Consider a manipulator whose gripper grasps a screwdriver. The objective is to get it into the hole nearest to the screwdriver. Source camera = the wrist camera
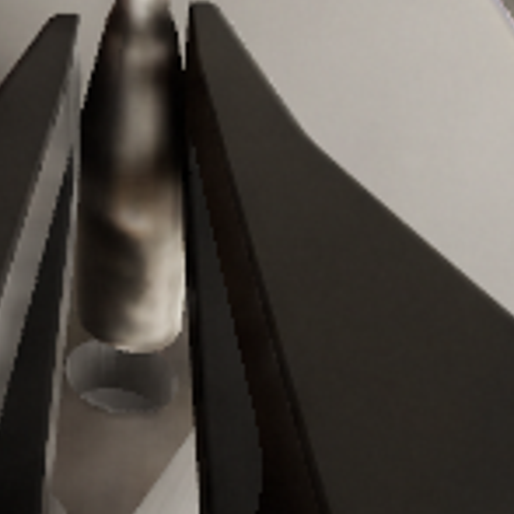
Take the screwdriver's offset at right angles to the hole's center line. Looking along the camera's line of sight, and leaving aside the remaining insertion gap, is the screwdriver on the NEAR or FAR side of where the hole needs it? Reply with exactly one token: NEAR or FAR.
FAR
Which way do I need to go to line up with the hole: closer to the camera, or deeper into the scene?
Closer to the camera.
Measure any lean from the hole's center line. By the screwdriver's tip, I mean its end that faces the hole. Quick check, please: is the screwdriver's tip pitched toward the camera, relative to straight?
No
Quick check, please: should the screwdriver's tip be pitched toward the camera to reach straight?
Yes
